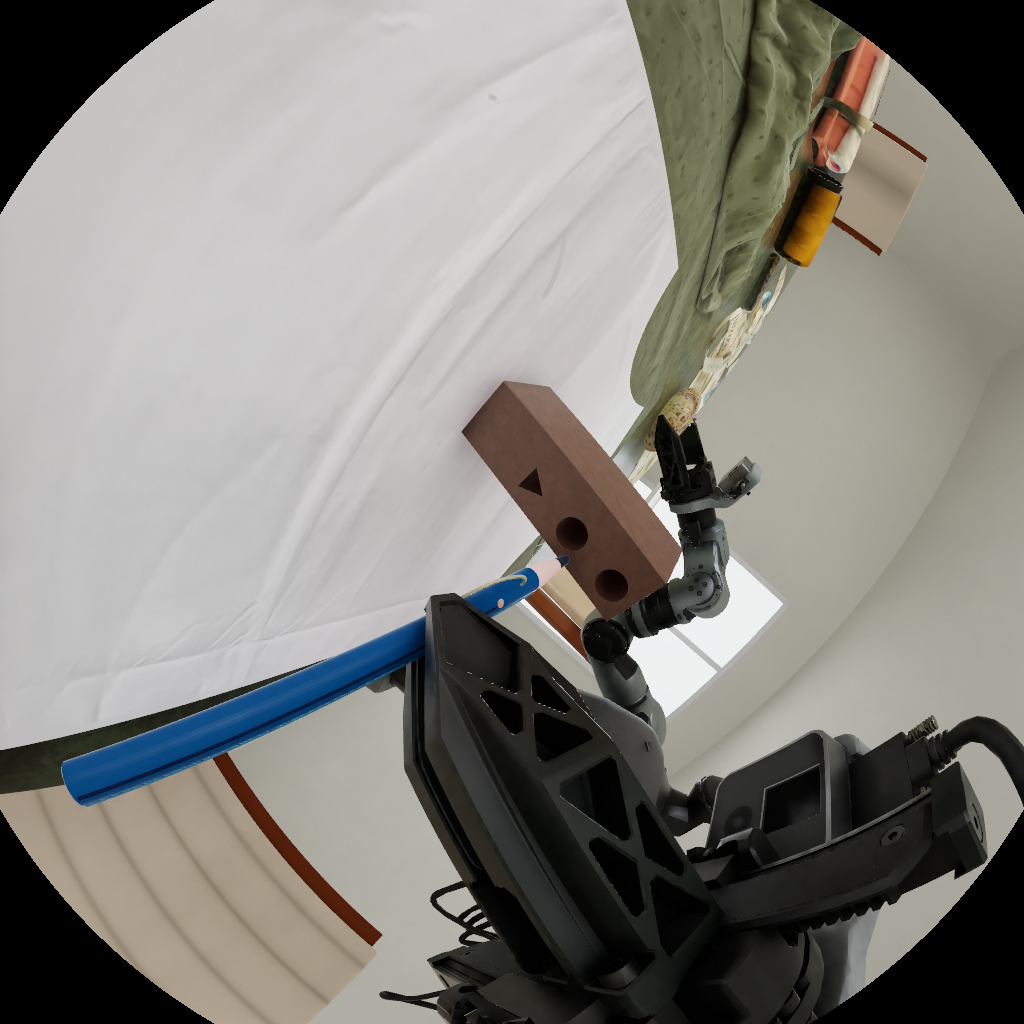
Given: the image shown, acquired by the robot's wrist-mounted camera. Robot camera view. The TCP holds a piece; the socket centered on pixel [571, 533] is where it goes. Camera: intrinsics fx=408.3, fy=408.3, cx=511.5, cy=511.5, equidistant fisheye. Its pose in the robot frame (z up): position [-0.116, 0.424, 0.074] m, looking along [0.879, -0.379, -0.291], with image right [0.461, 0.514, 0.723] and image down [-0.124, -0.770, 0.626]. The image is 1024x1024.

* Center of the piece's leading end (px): [568, 558]
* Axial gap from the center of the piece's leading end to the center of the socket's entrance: 1.1 mm
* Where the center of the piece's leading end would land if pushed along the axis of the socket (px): [569, 557]
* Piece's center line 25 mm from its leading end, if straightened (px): [529, 587]
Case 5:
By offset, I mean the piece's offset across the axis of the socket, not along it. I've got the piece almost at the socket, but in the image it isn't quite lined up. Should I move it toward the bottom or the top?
top
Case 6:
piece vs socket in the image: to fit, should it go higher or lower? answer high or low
high
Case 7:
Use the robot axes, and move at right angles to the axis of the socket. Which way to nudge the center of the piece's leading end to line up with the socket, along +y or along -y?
+y
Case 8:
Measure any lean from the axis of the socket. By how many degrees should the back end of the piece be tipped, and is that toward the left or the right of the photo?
6°, toward the right.
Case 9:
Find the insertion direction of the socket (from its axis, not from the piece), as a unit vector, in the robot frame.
[0.99, 0.11, 0.00]
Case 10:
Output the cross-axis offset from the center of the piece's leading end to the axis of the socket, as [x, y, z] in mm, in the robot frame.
[-0.7, 6.6, -3.8]
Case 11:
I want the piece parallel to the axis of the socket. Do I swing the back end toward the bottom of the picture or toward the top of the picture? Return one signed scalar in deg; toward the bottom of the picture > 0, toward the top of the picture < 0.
1
